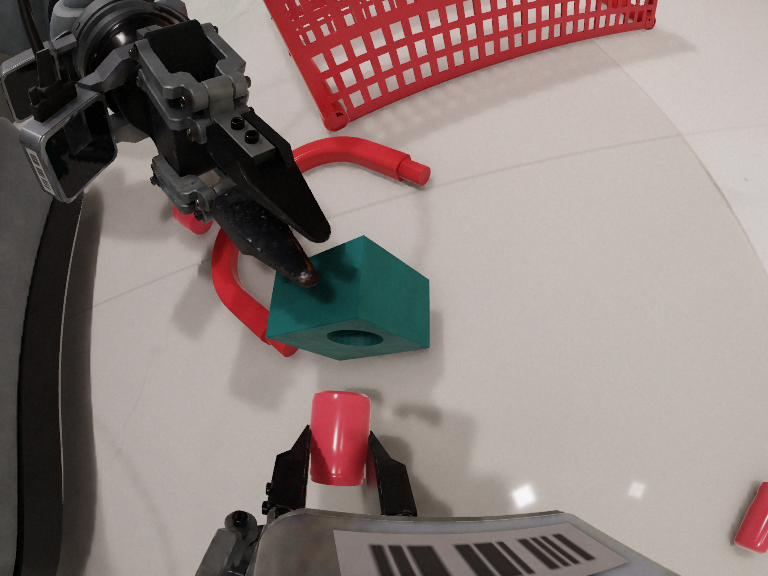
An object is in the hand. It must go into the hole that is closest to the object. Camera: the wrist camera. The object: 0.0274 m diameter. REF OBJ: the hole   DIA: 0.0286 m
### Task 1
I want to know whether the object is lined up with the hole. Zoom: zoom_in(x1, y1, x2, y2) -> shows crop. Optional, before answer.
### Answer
zoom_in(260, 250, 530, 520)
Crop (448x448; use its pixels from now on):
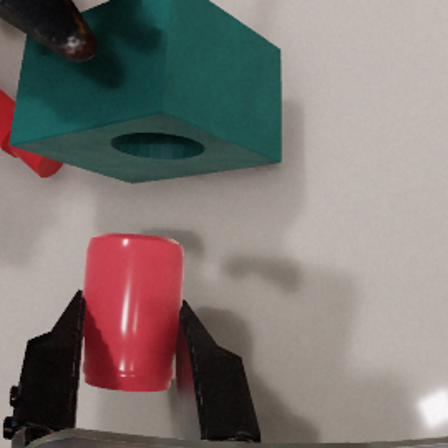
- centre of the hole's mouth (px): [157, 146]
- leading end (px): [136, 237]
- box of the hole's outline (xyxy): [110, 132, 205, 159]
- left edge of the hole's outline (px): [109, 143]
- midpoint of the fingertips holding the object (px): [130, 300]
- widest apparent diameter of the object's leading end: 93 px
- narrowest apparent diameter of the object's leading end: 7 px
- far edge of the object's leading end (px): [136, 240]
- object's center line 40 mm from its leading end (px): [127, 377]
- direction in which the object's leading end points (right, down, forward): [0.05, -0.93, 0.36]
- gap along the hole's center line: 28.5 mm
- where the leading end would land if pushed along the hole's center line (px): [143, 140]
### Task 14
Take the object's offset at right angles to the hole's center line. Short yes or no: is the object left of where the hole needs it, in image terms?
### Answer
Yes
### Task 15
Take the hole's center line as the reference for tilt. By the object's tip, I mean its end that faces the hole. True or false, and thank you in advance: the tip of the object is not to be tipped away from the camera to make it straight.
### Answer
False
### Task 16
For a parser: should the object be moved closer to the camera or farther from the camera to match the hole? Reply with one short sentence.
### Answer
It should be moved farther from the camera.
